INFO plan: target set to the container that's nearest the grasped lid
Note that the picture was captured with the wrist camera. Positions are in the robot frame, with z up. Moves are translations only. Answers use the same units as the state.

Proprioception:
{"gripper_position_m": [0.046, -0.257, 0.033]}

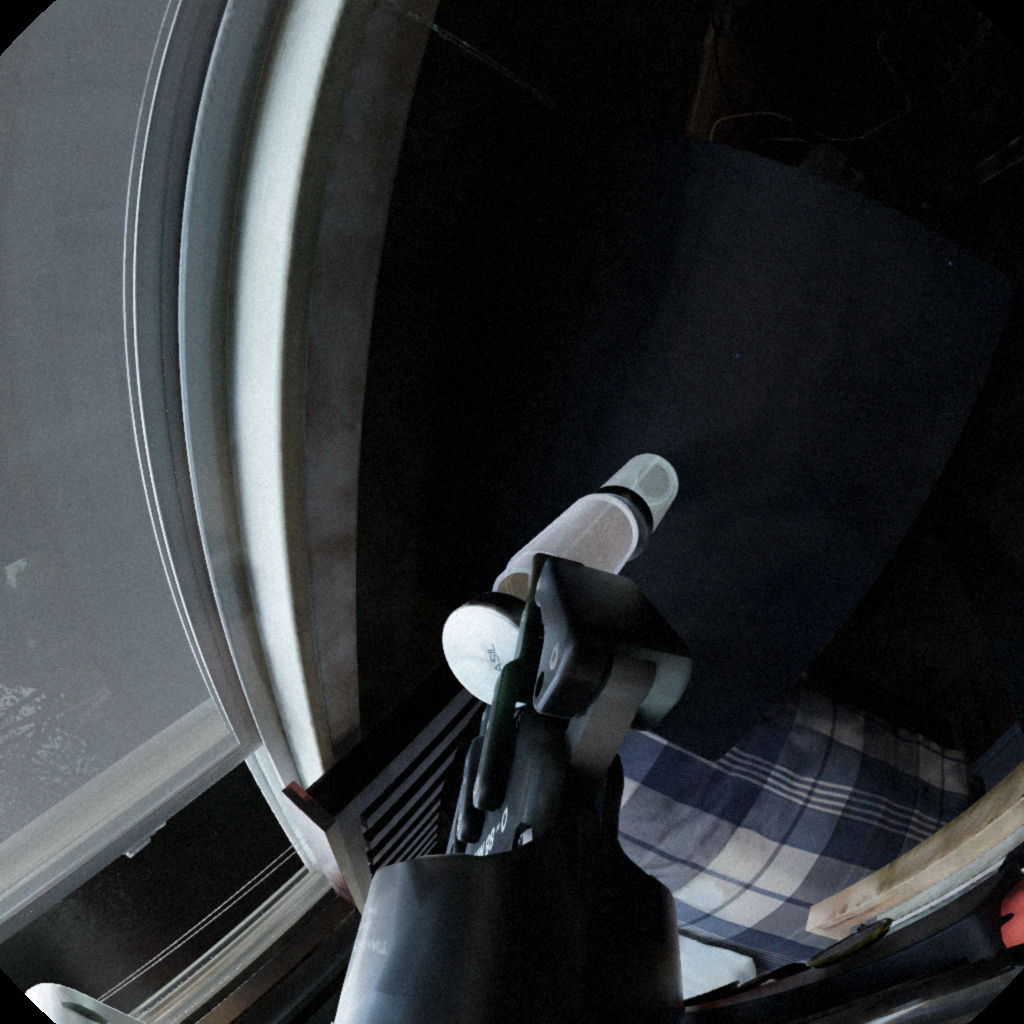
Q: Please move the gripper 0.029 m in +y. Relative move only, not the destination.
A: [0.000, 0.029, 0.000]

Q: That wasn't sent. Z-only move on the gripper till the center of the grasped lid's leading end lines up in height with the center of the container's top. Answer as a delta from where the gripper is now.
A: [0.000, 0.000, -0.024]
